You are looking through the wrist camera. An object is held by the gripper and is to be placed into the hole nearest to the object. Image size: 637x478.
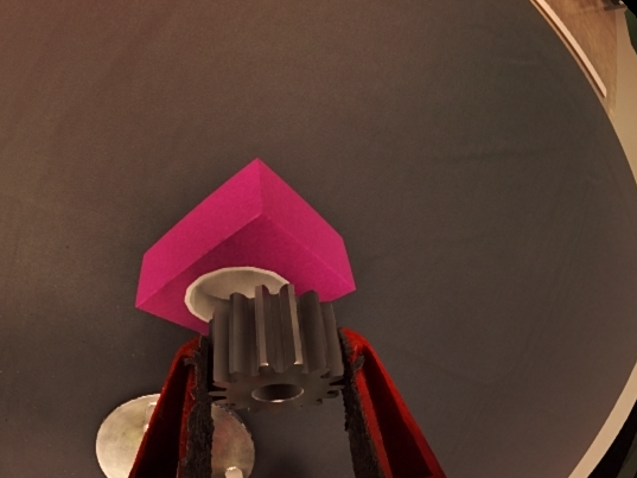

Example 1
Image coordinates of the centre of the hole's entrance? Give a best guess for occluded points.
(239, 300)
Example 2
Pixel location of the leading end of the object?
(272, 322)
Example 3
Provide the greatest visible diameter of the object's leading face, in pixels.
126 px
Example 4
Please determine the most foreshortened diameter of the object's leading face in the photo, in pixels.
68 px
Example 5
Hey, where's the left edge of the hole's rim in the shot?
(190, 304)
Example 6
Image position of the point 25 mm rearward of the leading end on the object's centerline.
(277, 392)
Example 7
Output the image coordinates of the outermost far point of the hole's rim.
(242, 324)
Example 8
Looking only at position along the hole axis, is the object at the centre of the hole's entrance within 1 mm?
no
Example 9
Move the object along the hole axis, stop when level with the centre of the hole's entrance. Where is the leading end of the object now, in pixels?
(266, 257)
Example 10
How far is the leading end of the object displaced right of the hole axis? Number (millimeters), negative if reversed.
12
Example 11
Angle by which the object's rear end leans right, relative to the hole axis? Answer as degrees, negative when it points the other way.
-1
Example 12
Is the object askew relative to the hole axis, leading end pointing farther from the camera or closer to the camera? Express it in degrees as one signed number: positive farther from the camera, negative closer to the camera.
4
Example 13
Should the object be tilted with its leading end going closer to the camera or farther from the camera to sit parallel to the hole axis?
closer
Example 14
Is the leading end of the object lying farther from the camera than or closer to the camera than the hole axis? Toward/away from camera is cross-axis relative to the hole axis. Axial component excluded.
closer
